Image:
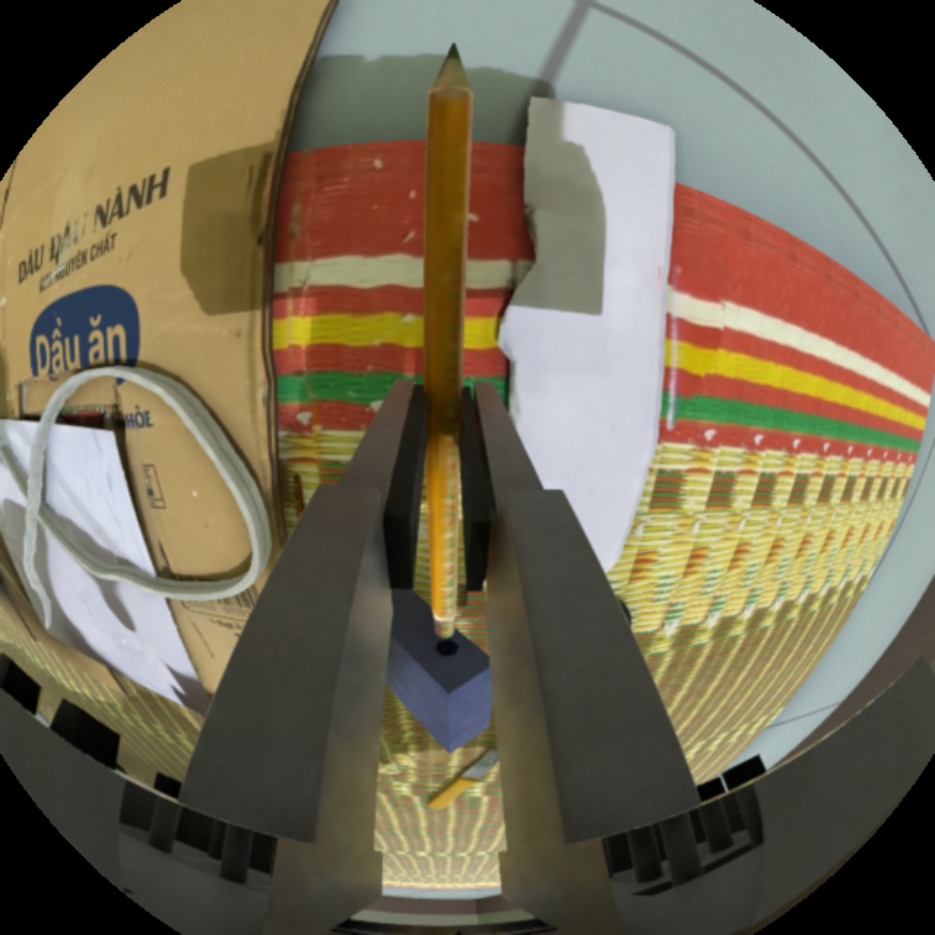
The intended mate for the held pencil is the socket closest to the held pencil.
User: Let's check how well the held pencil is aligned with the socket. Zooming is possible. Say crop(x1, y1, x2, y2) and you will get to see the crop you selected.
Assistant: crop(340, 560, 490, 710)
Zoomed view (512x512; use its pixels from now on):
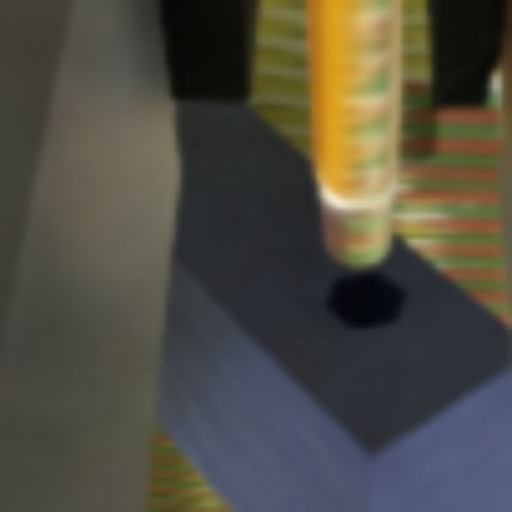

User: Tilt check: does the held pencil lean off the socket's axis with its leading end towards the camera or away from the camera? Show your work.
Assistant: Leading end at [358, 243]
30 mm back along its center line: [355, 62]
If it were straight, that would be at [355, 13]
The difference has a component of 43.3 px towards the camera
At about 6.73 px/mm, that's 43.3 / 6.73 = 6.4 mm
Its tail end leans asin(6.4 / 30) = 12° that way, so its leading end points away from the camera
So: Away

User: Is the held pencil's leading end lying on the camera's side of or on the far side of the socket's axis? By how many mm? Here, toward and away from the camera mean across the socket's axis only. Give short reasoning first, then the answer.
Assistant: Leading end at [358, 243], socket at [365, 300]
Gap along the axis ≈ 11.5 mm
Pushed straight in, it lands at [359, 314]
Its miss has a component of 14.0 px towards the camera
Scale that way ≈ 6.64 px/mm
Offset = 14.0 / 6.64 = 2.1 mm
So: Camera's side, 2.1 mm

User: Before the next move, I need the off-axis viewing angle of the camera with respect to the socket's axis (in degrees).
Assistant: 41°

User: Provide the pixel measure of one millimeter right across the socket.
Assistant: 9.2

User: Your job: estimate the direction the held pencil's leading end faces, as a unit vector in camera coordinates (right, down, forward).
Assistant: [-0.04, 0.83, 0.55]

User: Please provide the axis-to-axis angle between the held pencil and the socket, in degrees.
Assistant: 12°
